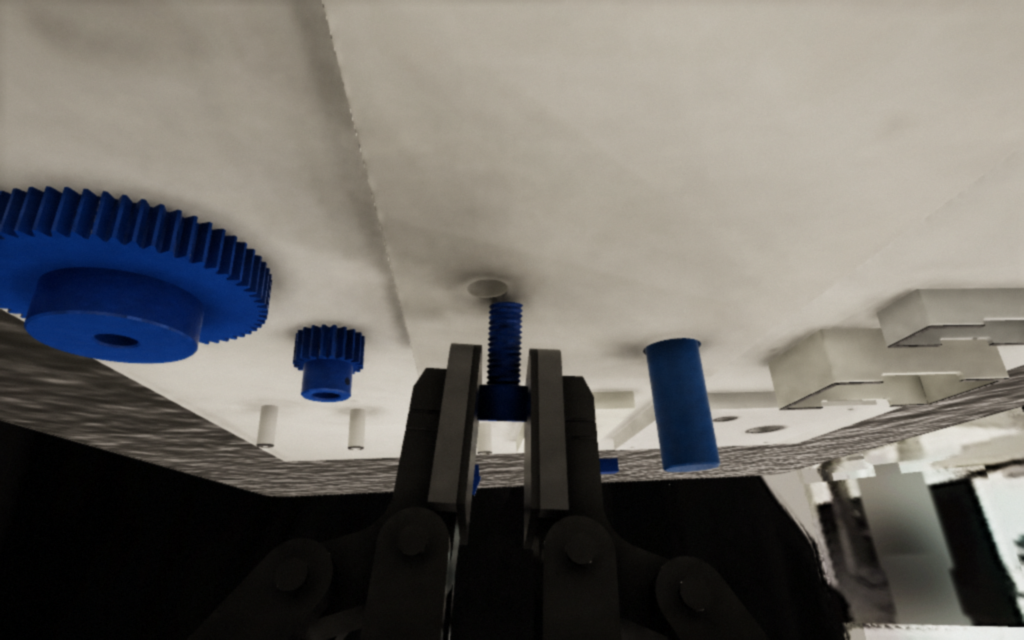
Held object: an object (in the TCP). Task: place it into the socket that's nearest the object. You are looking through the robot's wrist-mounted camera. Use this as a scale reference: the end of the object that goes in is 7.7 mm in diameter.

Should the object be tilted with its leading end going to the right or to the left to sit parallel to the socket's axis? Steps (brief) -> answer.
Leading end at (506, 304)
20 mm back along its center line: (503, 391)
If it were straight, that would be at (510, 388)
The difference has a component of 6.7 px to the left
At about 4.5 px/mm, that's 6.7 / 4.5 = 1.5 mm
Its tail end leans asin(1.5 / 20) = 4° that way, so its leading end points to the right
Final answer: left
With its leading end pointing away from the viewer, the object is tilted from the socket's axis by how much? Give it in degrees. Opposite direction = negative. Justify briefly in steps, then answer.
If it were straight, the object would be seen about 66° from end-on
It's seen about 79° from end-on
Its tail end leans 79 - 66 = 13° away from the viewer, so its leading end points toward the viewer
Final answer: -13
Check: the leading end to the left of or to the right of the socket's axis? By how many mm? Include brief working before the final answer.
Leading end at (506, 304), socket at (487, 289)
Gap along the axis ≈ 2.2 mm
Pushed straight in, it lands at (505, 296)
Its miss has a component of 17.9 px to the right
Scale that way ≈ 4.35 px/mm
Offset = 17.9 / 4.35 = 4.1 mm
Final answer: 4.1 mm right
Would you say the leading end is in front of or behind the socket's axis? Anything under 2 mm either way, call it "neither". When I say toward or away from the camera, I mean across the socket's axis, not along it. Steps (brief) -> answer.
Leading end at (506, 304), socket at (487, 289)
Gap along the axis ≈ 2.2 mm
Pushed straight in, it lands at (505, 296)
Its miss has a component of 7.6 px away from the viewer
Scale that way ≈ 1.87 px/mm
Offset = 7.6 / 1.87 = 4.1 mm
Final answer: behind
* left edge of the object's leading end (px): (489, 304)
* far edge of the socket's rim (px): (488, 298)
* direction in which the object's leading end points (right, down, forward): [0.03, -0.98, 0.17]
